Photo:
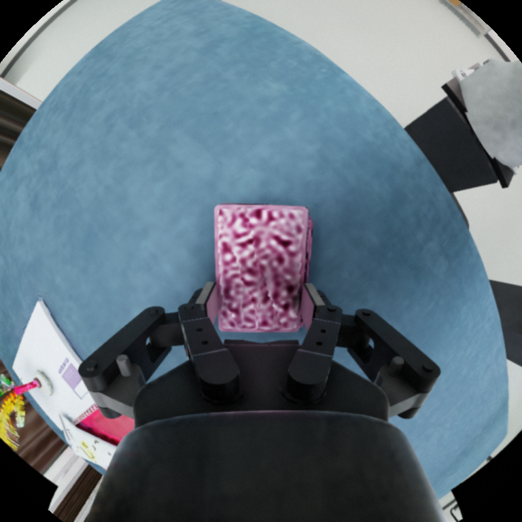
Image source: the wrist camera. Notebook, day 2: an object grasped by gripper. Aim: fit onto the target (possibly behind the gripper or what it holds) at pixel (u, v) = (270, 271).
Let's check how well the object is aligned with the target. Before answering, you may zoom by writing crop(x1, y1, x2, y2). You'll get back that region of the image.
crop(140, 110, 370, 340)
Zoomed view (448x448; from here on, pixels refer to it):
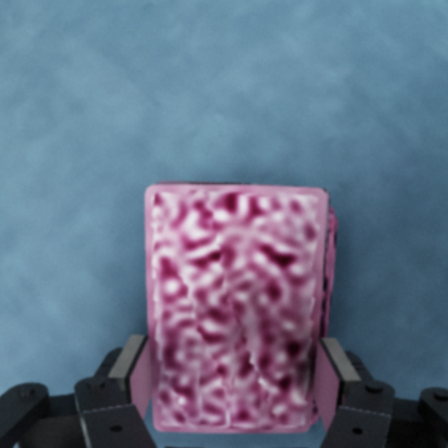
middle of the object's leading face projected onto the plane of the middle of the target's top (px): x=236, y=307
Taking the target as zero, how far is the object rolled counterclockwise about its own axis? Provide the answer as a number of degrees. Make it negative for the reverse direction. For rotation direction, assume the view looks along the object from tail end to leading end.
1
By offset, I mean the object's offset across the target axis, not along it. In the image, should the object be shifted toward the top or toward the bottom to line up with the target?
Toward the bottom
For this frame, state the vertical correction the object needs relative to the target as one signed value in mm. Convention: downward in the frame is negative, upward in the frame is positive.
-3 mm
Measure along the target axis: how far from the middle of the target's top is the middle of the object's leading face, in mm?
Can't tell exactly when looking along the axis: about 8 to 27 mm. A side view would help.
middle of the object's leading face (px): x=236, y=313
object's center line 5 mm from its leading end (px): x=237, y=317
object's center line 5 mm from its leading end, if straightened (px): x=236, y=315
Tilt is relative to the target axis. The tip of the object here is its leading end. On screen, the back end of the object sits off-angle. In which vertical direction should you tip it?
Up
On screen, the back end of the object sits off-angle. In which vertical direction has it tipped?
Down
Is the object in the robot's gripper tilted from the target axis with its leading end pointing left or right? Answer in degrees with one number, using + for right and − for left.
-1
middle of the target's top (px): x=254, y=314
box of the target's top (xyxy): [175, 195, 336, 425]
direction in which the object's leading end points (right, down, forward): [-0.02, -0.24, 0.97]
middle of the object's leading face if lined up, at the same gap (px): x=257, y=321
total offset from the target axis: 8 mm
